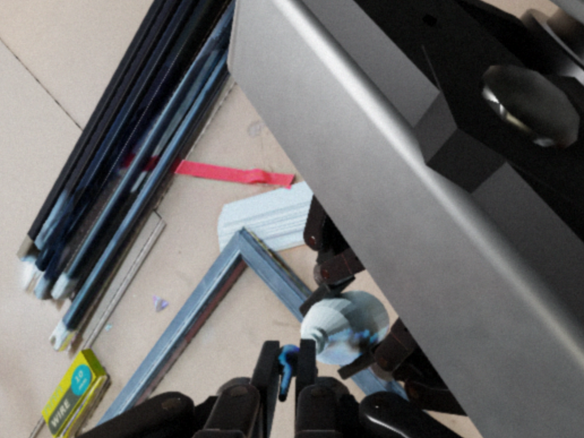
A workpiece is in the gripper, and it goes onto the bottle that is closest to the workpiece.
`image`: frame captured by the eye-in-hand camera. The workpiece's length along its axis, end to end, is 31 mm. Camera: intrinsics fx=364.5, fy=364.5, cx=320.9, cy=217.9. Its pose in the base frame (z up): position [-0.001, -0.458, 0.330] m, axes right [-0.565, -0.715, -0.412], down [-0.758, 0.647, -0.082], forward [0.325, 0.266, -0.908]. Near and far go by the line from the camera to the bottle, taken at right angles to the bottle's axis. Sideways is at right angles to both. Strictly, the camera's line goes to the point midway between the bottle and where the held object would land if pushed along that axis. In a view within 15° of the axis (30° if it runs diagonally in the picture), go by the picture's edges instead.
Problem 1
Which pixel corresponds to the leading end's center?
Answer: [289, 359]

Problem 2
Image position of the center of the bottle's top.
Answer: [308, 344]

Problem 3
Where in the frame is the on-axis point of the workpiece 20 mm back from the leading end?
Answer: [284, 381]

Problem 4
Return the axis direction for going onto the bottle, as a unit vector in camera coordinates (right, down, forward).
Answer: [0.41, 0.08, 0.91]

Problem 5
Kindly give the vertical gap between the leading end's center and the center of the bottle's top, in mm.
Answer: 17.8

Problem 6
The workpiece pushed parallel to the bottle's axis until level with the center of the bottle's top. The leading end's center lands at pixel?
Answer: [308, 349]

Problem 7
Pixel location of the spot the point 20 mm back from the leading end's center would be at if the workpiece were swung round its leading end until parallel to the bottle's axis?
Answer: [264, 373]

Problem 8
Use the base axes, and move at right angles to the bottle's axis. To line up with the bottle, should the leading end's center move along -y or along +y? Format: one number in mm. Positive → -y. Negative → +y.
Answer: 1.8

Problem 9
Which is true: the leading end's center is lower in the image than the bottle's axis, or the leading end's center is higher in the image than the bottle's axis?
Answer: Lower

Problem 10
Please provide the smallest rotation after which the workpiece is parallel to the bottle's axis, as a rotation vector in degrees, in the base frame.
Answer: [-14, 20, 0]

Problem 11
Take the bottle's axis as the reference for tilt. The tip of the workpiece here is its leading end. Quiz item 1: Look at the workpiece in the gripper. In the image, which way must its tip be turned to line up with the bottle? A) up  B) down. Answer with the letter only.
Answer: B

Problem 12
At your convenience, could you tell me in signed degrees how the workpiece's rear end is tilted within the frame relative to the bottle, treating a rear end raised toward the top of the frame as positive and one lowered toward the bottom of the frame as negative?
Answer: -18°

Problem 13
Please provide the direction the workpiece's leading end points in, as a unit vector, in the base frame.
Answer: [0.34, 0.24, -0.91]

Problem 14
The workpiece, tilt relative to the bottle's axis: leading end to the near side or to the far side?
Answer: Far side

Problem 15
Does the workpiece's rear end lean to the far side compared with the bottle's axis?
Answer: No

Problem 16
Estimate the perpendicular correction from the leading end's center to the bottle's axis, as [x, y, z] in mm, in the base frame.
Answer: [1.7, -1.8, 0.0]

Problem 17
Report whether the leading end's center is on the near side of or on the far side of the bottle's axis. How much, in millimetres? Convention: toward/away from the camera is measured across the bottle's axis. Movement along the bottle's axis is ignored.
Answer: 1.5 mm to the far side

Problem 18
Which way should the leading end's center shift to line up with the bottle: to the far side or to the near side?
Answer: Near side
